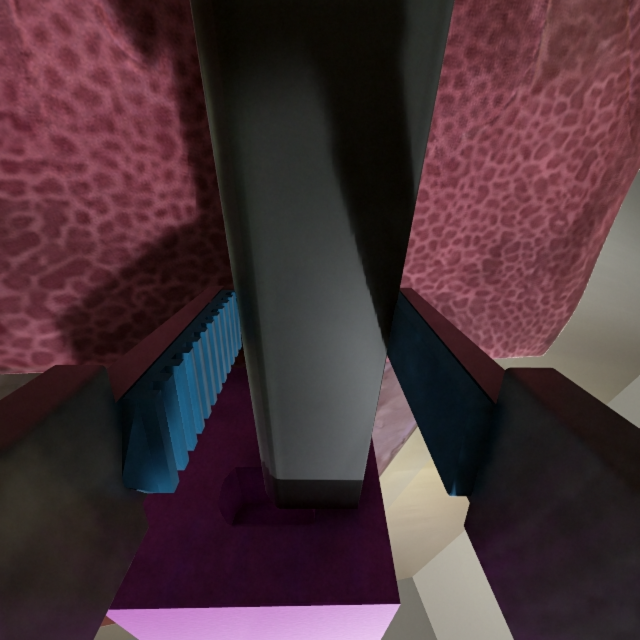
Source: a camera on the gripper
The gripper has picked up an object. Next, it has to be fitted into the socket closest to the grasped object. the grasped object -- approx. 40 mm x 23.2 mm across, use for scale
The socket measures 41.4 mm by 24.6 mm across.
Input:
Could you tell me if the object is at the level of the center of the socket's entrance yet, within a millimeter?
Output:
yes
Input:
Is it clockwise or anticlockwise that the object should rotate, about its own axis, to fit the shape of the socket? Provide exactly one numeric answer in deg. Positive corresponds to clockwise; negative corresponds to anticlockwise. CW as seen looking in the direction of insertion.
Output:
-1
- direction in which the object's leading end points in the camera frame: [-0.02, 0.81, 0.58]
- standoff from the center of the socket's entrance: 0 mm
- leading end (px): (311, 482)
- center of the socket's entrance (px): (267, 493)
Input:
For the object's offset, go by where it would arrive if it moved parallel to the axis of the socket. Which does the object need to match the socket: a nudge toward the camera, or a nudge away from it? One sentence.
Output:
It needs a nudge toward the camera.
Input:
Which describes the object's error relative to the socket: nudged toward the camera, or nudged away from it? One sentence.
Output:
It's nudged away from the camera.
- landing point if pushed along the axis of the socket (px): (311, 482)
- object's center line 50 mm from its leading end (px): (311, 410)
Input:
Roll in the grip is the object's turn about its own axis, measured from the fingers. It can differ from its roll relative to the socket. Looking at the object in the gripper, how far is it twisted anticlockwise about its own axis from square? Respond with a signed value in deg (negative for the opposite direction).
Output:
0
